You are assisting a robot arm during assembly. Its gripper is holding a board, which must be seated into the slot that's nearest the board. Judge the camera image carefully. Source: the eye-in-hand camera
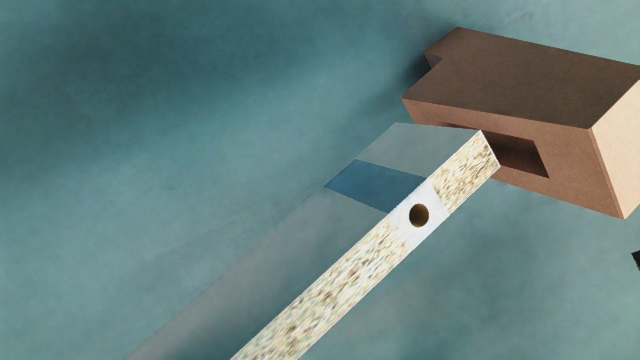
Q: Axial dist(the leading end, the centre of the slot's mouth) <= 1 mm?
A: No

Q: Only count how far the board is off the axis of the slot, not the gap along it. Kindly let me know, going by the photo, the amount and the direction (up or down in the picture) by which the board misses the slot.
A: Up, 12 mm

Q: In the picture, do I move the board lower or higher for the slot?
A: Move it lower in the picture.
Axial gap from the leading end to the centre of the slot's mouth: 15 mm
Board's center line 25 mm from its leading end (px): (395,184)
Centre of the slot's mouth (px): (484,145)

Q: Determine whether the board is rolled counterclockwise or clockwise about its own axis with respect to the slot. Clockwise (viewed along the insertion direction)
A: Counterclockwise

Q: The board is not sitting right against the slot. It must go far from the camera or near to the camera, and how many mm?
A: Far from the camera, by 9 mm.
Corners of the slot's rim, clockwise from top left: (429,118), (533,140), (550,178), (446,150)
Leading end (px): (442,141)
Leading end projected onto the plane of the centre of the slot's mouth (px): (469,116)
